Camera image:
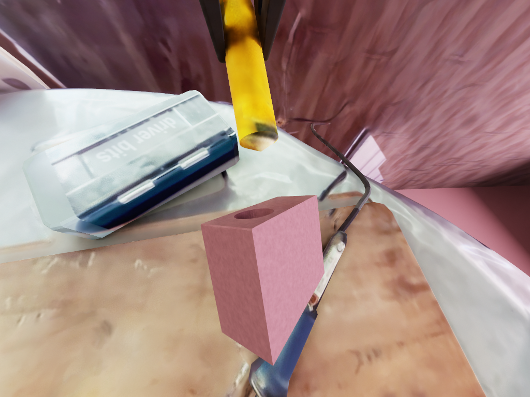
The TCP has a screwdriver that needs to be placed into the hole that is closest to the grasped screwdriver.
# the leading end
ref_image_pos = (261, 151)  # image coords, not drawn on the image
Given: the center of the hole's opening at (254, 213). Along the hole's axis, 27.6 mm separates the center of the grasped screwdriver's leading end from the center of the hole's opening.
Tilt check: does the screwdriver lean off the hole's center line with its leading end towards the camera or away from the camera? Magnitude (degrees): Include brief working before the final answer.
Leading end at (261, 151)
50 mm back along its center line: (243, 51)
If it were straight, that would be at (243, 28)
The difference has a component of 19.3 px away from the camera
At about 1.75 px/mm, that's 19.3 / 1.75 = 11.0 mm
Its back end leans asin(11.0 / 50) = 13° that way, so its leading end points towards the camera
Answer: towards, 13°

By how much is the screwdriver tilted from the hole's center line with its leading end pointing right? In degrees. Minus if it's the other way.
2

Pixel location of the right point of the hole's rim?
(273, 210)

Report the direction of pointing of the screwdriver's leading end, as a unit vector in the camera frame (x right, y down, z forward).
[0.17, 0.98, -0.08]

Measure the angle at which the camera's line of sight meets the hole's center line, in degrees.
78°

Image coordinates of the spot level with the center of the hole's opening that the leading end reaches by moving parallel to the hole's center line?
(269, 210)

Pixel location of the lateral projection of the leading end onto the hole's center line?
(245, 153)
